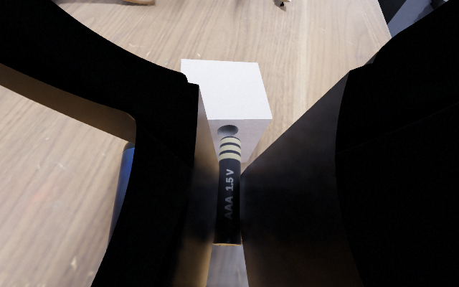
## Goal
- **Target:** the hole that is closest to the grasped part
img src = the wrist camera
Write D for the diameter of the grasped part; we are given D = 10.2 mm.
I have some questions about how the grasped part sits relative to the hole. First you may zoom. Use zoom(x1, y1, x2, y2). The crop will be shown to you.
zoom(160, 70, 310, 220)
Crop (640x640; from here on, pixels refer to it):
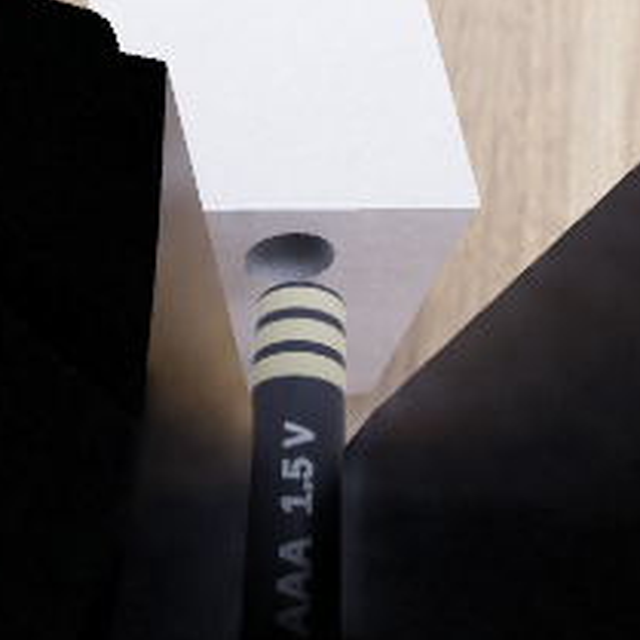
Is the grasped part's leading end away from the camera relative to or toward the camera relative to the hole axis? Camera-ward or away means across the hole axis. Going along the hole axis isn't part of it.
Toward
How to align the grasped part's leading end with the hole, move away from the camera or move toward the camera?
Away
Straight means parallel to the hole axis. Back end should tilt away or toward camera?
away
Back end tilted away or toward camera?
toward
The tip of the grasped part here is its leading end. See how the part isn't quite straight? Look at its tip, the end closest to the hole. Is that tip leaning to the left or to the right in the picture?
Right
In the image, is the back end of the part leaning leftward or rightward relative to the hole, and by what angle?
Leftward, 8°
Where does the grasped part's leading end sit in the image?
[301, 298]
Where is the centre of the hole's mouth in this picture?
[289, 259]
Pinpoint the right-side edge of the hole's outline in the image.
[335, 253]
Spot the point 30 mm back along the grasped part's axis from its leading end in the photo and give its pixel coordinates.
[292, 564]
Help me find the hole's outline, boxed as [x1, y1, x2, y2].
[243, 233, 335, 282]
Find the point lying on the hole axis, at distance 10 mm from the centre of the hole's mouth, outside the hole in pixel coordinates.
[298, 332]
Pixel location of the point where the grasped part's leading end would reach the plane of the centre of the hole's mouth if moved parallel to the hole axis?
[294, 244]
